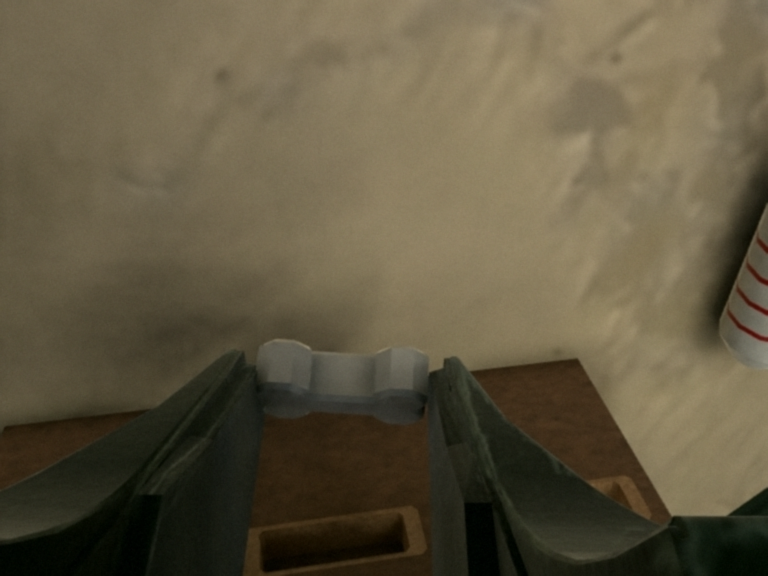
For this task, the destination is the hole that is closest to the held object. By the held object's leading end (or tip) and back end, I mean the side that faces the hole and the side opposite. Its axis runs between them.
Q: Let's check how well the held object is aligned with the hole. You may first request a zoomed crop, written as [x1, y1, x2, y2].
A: [70, 126, 520, 576]
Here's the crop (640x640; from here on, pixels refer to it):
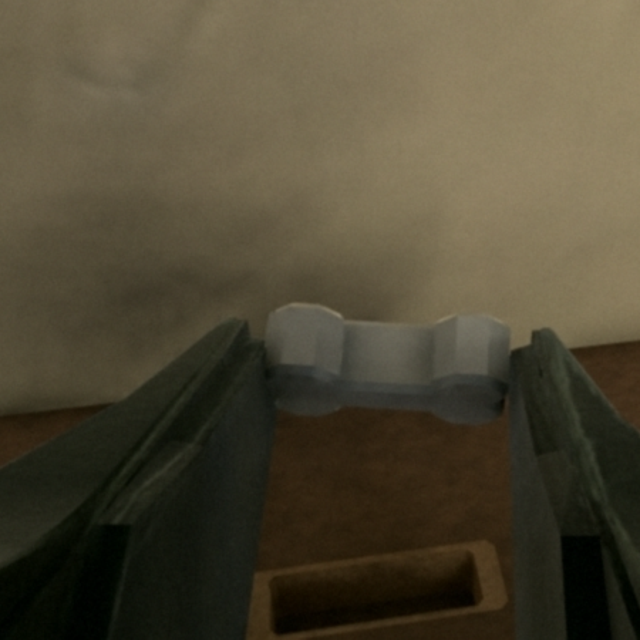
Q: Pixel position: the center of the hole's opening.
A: (375, 590)
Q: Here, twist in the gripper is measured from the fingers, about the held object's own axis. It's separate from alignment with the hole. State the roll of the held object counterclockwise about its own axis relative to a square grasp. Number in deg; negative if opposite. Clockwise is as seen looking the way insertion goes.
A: -2
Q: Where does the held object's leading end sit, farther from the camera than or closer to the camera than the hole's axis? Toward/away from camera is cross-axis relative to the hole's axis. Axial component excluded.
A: Farther
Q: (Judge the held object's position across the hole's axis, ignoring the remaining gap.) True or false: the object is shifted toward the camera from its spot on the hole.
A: False
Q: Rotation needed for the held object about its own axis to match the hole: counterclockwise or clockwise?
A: Counterclockwise
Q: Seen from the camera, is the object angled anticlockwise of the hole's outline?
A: No
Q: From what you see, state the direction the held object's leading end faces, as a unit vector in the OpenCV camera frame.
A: [-0.02, 0.49, 0.87]
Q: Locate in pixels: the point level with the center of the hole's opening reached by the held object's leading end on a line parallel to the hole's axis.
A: (398, 556)
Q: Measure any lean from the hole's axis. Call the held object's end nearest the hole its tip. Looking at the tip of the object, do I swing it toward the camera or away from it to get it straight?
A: Toward
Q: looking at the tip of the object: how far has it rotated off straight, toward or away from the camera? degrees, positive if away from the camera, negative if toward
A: +26°
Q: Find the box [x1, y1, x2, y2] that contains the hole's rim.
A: [268, 547, 485, 636]
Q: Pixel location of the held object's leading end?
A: (389, 388)
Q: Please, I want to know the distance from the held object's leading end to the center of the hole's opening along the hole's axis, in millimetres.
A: 36.5 mm
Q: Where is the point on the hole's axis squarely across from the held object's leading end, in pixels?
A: (363, 421)
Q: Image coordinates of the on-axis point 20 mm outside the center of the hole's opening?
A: (368, 503)
